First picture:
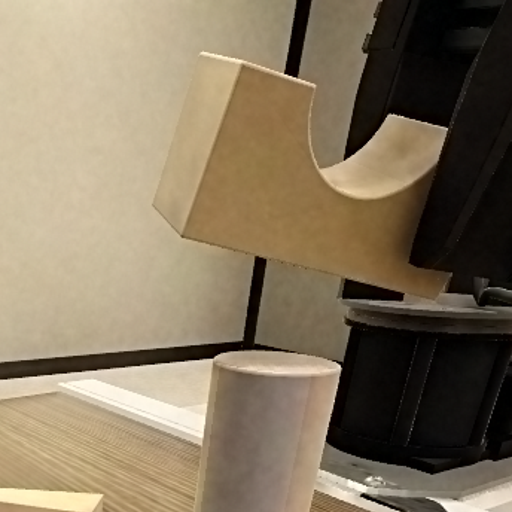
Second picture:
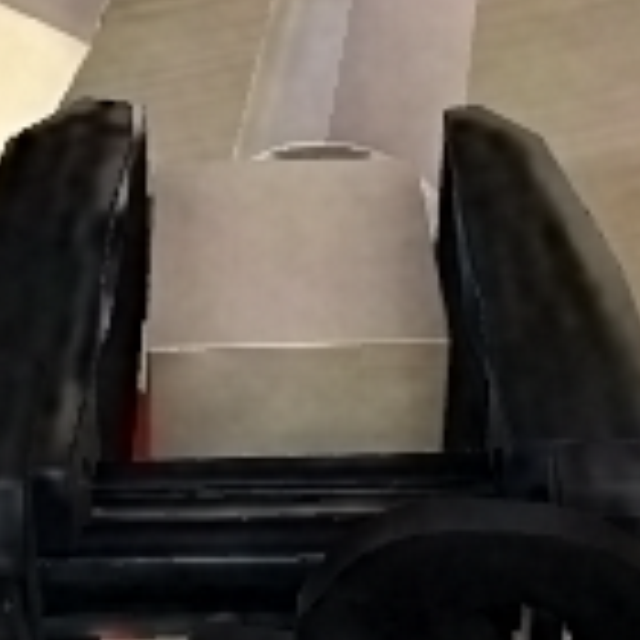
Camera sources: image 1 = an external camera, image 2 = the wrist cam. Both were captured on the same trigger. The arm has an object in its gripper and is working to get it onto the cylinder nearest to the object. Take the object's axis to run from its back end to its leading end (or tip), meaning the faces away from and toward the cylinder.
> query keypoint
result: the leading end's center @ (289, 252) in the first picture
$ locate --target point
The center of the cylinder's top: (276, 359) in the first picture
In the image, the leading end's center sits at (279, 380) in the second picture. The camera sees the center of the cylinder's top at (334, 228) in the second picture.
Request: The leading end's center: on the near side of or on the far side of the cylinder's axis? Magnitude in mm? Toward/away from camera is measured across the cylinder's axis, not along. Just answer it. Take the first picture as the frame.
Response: far side, 2.6 mm

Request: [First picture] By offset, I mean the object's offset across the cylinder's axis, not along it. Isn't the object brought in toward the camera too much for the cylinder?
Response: No

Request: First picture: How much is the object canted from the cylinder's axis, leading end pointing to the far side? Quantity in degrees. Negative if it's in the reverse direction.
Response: +6.5

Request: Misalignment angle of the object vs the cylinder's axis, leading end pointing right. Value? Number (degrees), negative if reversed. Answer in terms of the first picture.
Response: -15.4

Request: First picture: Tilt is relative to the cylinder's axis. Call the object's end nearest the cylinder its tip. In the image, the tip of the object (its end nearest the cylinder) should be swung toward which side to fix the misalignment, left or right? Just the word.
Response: right

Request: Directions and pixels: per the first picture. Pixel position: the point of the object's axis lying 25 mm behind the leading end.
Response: (346, 124)

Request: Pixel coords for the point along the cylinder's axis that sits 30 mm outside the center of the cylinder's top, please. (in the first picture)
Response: (301, 219)

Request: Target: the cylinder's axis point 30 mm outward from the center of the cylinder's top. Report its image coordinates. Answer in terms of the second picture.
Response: (294, 434)

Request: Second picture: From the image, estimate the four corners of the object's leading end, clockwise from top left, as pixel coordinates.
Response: (153, 160), (418, 156), (390, 572), (155, 582)

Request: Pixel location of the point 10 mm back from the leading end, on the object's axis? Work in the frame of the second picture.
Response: (283, 446)

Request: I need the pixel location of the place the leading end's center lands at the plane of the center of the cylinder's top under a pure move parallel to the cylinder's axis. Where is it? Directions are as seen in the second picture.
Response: (312, 226)

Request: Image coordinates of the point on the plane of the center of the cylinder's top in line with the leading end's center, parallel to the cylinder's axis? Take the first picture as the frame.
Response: (271, 357)

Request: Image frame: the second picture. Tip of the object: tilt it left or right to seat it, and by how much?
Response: Right by 11.0°

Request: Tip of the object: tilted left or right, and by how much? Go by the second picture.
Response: Left by 11.0°
